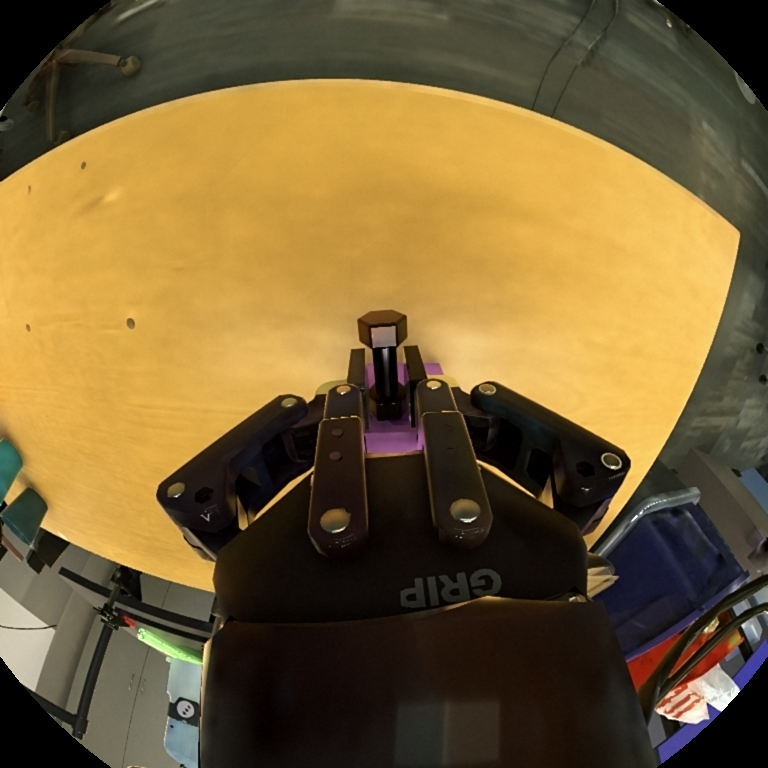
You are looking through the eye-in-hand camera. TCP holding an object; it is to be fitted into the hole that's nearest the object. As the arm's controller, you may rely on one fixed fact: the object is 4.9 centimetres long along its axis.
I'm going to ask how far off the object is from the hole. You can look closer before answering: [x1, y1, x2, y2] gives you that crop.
[270, 310, 470, 510]
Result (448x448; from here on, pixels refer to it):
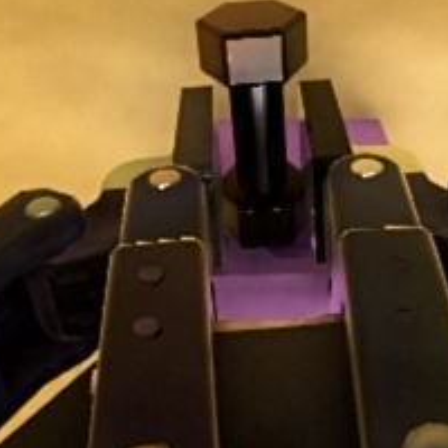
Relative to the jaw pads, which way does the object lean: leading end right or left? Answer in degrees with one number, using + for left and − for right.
-1
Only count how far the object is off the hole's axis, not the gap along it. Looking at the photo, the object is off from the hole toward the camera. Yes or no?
Yes
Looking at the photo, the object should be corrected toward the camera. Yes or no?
No
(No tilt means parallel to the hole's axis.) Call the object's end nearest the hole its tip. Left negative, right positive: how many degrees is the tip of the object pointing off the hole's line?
4°
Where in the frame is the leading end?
[265, 225]
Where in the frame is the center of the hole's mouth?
[303, 224]
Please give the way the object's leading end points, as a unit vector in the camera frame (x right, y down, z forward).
[0.06, 0.85, 0.52]
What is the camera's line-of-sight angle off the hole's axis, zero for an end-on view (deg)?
56 degrees
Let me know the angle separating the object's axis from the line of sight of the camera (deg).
54 degrees
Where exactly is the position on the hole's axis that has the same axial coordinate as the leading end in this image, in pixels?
[303, 219]
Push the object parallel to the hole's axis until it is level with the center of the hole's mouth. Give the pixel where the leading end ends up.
[265, 230]
